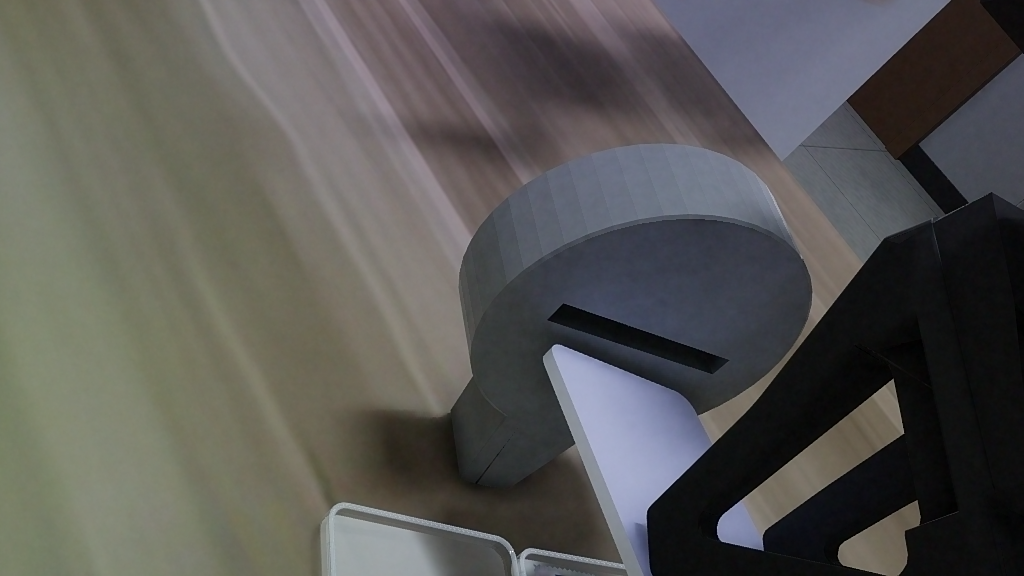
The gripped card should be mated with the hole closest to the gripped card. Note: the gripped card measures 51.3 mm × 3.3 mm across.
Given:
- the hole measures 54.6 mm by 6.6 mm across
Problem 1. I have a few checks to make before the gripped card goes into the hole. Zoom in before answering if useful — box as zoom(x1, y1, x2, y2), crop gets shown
zoom(470, 216, 830, 576)
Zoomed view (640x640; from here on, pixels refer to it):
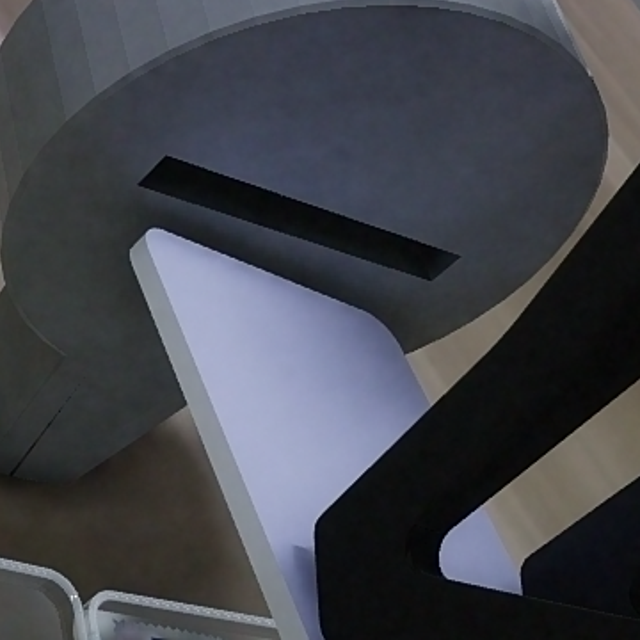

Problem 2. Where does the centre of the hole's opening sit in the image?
(307, 222)

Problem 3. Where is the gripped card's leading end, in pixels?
(261, 280)

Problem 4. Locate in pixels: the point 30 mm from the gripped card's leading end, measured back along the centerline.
(340, 450)

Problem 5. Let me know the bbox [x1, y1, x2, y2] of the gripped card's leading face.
[129, 222, 379, 331]

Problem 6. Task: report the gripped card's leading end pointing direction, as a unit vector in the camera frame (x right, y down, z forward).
[-0.26, -0.67, 0.69]

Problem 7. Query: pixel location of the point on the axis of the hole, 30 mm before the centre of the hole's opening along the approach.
(363, 405)

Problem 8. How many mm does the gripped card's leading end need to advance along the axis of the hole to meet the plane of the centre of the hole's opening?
3.6 mm

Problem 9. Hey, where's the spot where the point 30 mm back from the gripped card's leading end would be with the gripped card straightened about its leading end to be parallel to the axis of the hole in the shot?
(313, 466)

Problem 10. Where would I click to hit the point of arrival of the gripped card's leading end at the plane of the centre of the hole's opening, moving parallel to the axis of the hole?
(255, 259)

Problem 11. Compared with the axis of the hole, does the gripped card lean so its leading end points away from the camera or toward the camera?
away

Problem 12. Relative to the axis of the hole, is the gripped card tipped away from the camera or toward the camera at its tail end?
toward

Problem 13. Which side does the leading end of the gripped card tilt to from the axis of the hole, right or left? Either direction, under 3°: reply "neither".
left

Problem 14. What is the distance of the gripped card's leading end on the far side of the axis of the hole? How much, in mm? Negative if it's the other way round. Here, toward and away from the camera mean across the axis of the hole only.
+5.2

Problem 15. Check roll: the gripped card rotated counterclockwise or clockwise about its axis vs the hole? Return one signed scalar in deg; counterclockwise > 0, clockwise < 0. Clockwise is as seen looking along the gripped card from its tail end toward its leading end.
-6.3

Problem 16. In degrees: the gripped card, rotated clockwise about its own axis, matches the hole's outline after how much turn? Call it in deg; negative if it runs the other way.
-6.3

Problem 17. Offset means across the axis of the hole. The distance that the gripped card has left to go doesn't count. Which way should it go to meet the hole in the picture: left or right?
Right

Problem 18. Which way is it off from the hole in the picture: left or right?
Left
